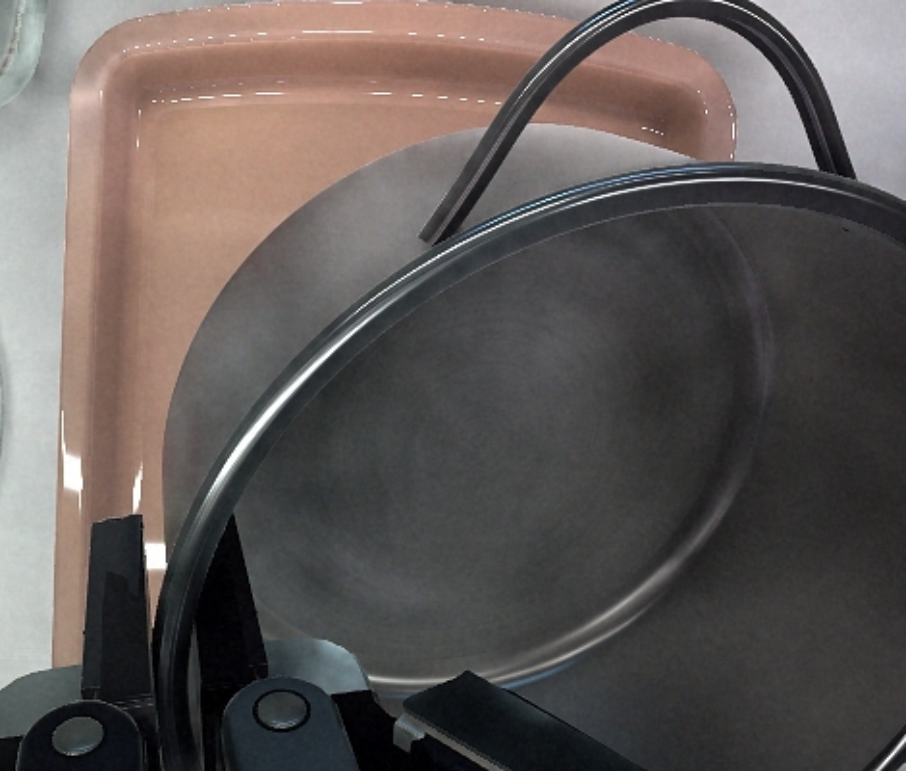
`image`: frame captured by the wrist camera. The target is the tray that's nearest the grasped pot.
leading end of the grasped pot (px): (476, 438)
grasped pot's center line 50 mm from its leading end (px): (609, 614)
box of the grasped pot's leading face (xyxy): [174, 133, 753, 673]
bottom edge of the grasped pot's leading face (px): (439, 673)
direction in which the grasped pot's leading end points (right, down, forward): [-0.19, -0.42, 0.89]
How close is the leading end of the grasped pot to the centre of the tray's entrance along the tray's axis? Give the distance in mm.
Can't tell exactly from nearly end-on: roughly 40 to 65 mm. A side view would settle it.
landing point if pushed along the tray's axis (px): (443, 394)
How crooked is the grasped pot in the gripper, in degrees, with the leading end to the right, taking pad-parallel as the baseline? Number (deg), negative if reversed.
-1.6
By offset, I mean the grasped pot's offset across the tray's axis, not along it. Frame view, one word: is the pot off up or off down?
up
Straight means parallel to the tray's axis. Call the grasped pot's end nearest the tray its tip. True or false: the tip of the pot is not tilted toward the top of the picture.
False
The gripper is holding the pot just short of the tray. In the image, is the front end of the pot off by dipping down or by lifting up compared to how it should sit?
up
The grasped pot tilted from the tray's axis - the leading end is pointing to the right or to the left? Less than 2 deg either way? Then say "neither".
left
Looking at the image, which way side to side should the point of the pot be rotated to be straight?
Right
